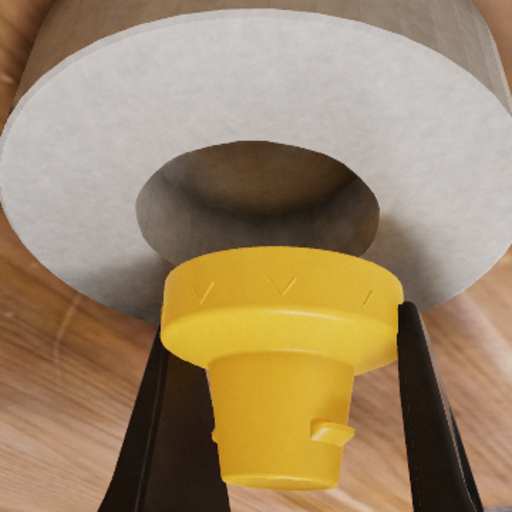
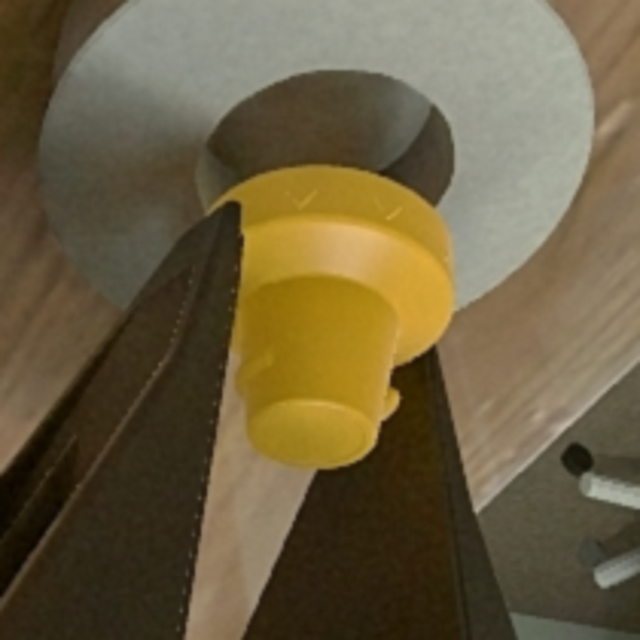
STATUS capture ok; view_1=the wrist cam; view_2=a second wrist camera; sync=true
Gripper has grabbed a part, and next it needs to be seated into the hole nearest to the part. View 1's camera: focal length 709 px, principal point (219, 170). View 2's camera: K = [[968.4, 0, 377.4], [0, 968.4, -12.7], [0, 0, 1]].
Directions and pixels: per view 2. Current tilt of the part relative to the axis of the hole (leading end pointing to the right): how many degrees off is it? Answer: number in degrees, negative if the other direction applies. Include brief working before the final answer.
Leading end at (325, 252)
30 mm back along its center line: (311, 433)
If it were straight, that would be at (352, 420)
The difference has a component of 42.4 px to the left
At about 7.48 px/mm, that's 42.4 / 7.48 = 5.7 mm
Its rear end leans asin(5.7 / 30) = 11° that way, so its leading end points to the right
Answer: 11
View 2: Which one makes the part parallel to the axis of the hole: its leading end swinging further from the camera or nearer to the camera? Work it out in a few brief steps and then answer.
If it were straight, the part would be seen about 48° from end-on
It's seen about 52° from end-on
Its rear end leans 52 - 48 = 4° further from the camera, so its leading end points nearer to the camera
Answer: further
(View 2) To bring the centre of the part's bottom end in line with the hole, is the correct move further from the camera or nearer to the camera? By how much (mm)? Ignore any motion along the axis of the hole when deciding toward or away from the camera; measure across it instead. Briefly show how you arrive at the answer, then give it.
View 2: leading end at (325, 252), hole at (328, 173)
View 1: leading end at (281, 291), hole at (256, 223)
Let g be the gap along the axis, d the offset away from view 2's camera, and s the offset to the right in view 2
s ≈ -2.5 mm
In view 2 it looks 12.0 mm out along the axis: 0.69 g + 0.73 d + 0.01 s = 12.0
In view 1 it looks 4.8 mm across the axis (right is positive): 0.95 d + 0.3 s = 4.8
Solving: g = 11.2 mm, d = 5.8 mm
Answer: nearer, 5.8 mm
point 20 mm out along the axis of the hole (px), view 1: (252, 324)
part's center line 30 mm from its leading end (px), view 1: (279, 480)
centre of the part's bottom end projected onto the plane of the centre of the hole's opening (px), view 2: (317, 201)
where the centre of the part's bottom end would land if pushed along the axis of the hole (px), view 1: (282, 237)
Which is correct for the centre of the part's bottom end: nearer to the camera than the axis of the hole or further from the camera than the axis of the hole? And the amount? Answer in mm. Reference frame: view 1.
further, 4.3 mm
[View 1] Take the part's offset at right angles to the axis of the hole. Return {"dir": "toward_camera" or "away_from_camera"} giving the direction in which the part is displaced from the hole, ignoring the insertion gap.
{"dir": "away_from_camera"}
